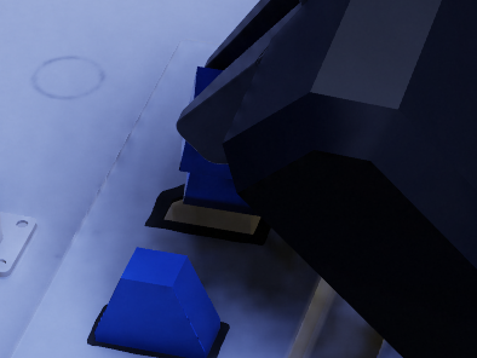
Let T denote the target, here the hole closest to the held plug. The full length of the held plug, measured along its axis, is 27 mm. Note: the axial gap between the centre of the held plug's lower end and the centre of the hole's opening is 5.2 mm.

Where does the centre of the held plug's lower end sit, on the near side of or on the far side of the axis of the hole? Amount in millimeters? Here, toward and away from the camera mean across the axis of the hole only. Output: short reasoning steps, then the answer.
Lower end at (227, 196), hole at (215, 212)
Gap along the axis ≈ 5.2 mm
Pushed straight in, it lands at (227, 217)
Its miss has a component of 5.6 px to the near side
Scale that way ≈ 3.24 px/mm
Offset = 5.6 / 3.24 = 1.7 mm
Final answer: 1.7 mm to the near side
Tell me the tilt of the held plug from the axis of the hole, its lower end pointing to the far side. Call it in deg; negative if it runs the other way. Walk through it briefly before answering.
Lower end at (227, 196)
10 mm back along its center line: (235, 159)
If it were straight, that would be at (225, 155)
The difference has a component of 3.4 px to the near side
At about 3.21 px/mm, that's 3.4 / 3.21 = 1.1 mm
Its top leans asin(1.1 / 10) = 6° that way, so its lower end points to the far side
Final answer: 6
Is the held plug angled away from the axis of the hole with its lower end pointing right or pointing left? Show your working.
Lower end at (227, 196)
10 mm back along its center line: (235, 159)
If it were straight, that would be at (225, 155)
The difference has a component of 9.7 px right
At about 5.25 px/mm, that's 9.7 / 5.25 = 1.8 mm
Its top leans asin(1.8 / 10) = 10° that way, so its lower end points left
Final answer: Left
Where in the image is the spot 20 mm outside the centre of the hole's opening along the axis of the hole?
(212, 130)
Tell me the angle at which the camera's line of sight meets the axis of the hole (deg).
51
